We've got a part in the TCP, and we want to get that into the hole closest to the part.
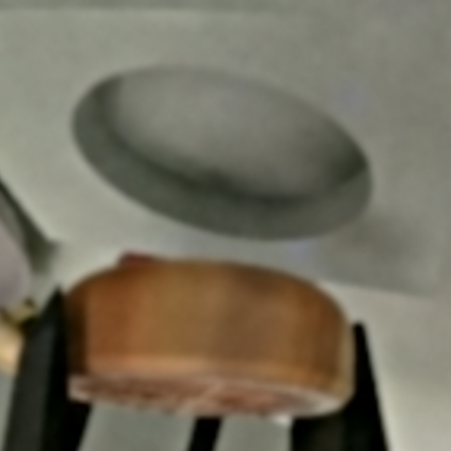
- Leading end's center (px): (204, 293)
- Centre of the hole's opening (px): (218, 167)
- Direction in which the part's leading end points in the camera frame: [0.08, -0.95, 0.30]
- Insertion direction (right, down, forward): [0.28, -0.90, 0.35]
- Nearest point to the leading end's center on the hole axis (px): (188, 275)
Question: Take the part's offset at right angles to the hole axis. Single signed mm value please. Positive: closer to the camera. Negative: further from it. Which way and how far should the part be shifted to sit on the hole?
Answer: 7.2
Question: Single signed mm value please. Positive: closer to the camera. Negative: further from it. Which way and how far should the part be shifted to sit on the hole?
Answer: 7.2
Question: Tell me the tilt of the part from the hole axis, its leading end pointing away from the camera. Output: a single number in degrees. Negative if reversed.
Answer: -3
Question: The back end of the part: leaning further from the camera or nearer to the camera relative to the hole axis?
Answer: Further
